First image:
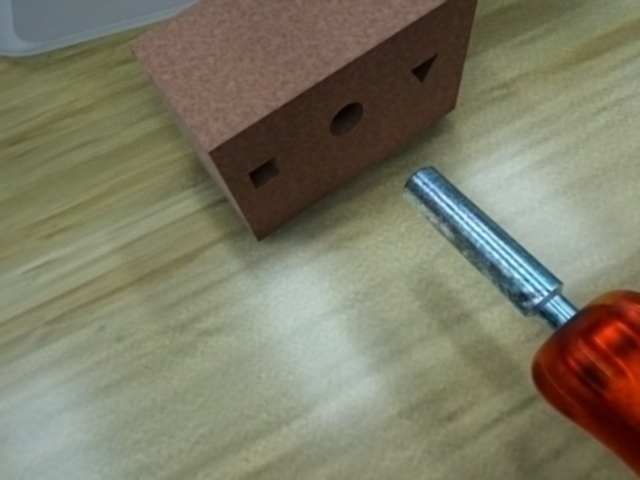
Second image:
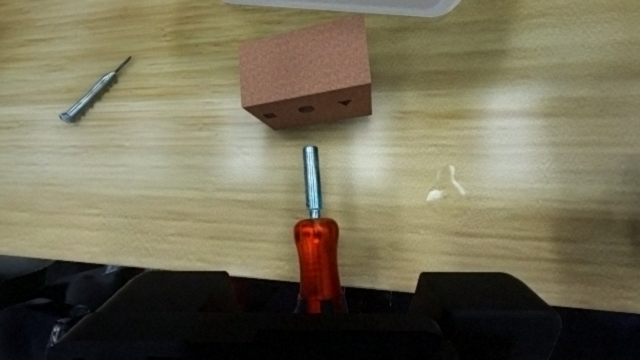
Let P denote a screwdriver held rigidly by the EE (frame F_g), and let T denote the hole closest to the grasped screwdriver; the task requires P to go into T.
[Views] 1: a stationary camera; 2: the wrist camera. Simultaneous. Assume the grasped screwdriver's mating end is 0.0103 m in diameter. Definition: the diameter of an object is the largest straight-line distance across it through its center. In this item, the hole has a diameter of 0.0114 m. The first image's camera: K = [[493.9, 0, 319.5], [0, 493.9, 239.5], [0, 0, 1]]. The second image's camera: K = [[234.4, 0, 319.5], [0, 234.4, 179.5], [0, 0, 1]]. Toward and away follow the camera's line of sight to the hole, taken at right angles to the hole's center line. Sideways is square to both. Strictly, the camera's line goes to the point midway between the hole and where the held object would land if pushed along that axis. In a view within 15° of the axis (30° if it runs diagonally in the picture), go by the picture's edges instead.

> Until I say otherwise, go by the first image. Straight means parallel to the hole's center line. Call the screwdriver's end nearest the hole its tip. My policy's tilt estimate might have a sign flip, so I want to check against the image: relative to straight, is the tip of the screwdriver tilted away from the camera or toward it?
The tip is tilted away from the camera.

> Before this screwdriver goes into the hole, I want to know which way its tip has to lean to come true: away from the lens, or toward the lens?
Toward the lens

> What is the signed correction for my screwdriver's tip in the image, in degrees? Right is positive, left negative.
3°

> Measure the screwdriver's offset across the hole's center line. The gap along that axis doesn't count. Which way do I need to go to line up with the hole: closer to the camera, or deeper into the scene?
Deeper into the scene.

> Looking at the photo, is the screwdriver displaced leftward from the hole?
No

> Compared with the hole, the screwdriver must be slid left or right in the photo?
Left
